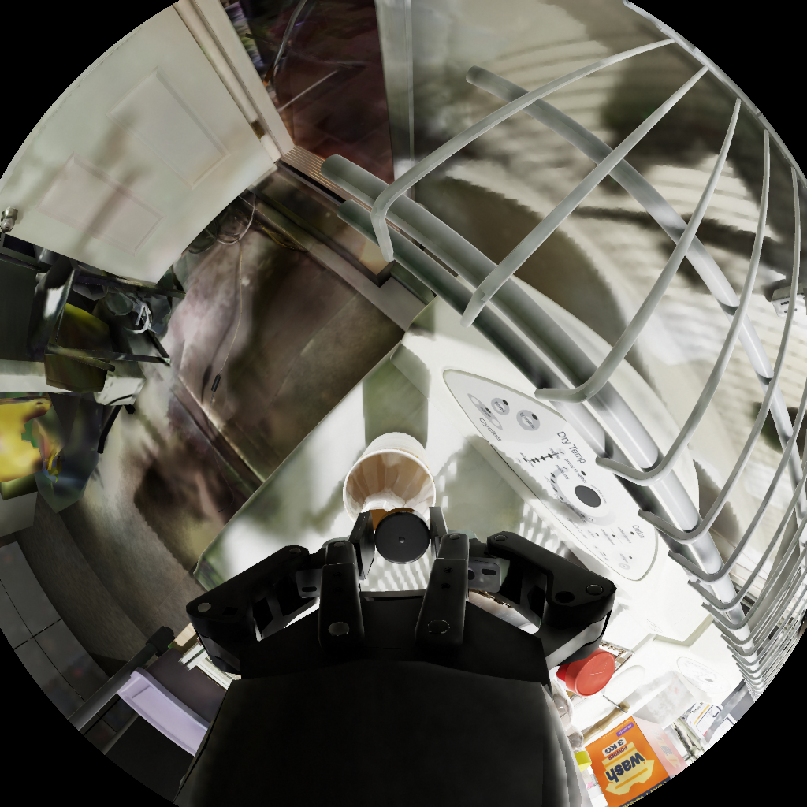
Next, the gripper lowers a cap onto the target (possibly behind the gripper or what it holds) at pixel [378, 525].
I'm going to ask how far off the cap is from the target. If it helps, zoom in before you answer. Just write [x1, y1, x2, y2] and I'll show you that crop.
[300, 460, 450, 610]
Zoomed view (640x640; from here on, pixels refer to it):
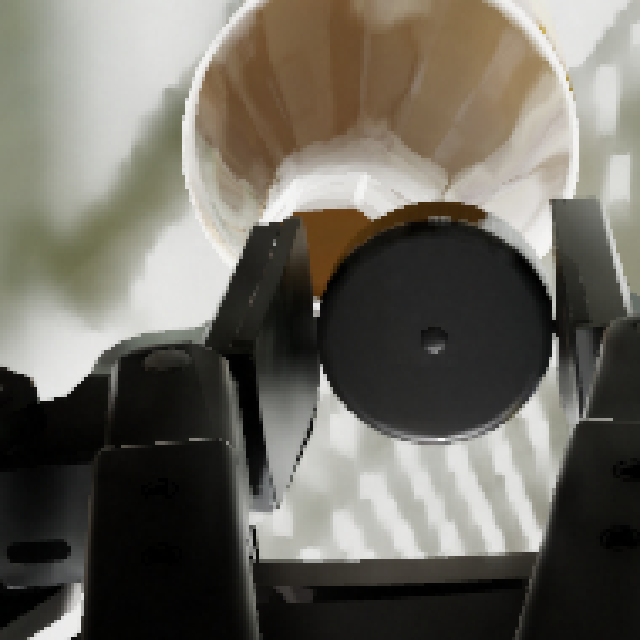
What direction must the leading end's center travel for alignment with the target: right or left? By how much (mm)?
14.1 mm left
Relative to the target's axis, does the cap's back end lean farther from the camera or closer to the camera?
Closer
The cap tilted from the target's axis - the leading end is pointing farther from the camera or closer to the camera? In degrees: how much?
9° farther
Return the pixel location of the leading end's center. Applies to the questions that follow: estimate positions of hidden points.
(437, 311)
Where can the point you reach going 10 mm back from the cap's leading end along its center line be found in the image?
(433, 332)
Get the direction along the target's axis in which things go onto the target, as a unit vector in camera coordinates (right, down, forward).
[0.03, -0.03, 1.00]
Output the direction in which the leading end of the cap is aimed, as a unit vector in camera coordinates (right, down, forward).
[0.05, 0.14, 0.99]
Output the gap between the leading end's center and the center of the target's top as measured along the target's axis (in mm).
3.0
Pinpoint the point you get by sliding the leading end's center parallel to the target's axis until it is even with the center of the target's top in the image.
(438, 301)
